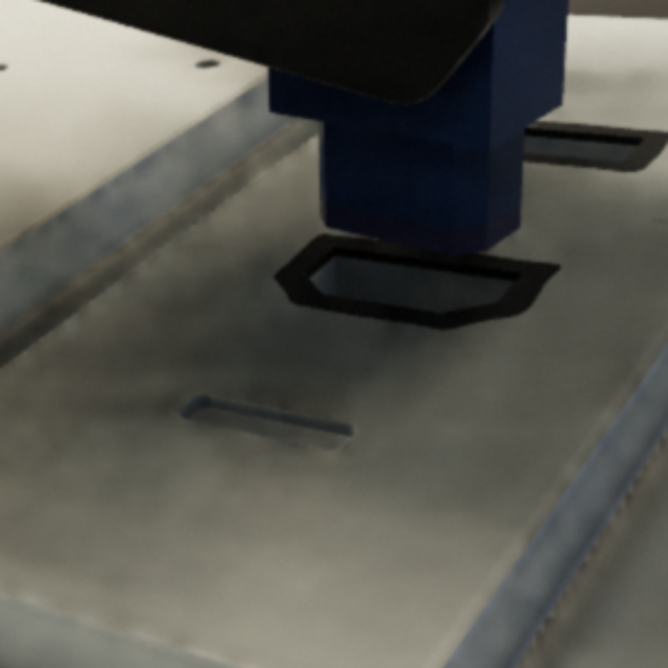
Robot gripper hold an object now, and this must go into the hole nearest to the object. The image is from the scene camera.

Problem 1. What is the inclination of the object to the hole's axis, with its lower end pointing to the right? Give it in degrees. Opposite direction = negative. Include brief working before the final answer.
Lower end at (411, 225)
10 mm back along its center line: (412, 114)
If it were straight, that would be at (410, 114)
The difference has a component of 2.4 px to the right
At about 12.28 px/mm, that's 2.4 / 12.28 = 0.2 mm
Its tail end leans asin(0.2 / 10) = 1° that way, so its lower end points to the left
Answer: -1
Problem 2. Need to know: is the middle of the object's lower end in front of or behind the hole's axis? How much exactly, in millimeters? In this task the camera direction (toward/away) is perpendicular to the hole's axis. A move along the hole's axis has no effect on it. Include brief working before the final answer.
Lower end at (411, 225), hole at (403, 280)
Gap along the axis ≈ 6.4 mm
Pushed straight in, it lands at (412, 291)
Its miss has a component of 11.3 px toward the viewer
Scale that way ≈ 4.73 px/mm
Offset = 11.3 / 4.73 = 2.4 mm
Answer: 2.4 mm in front
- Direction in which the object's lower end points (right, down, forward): [0.11, 0.87, 0.49]
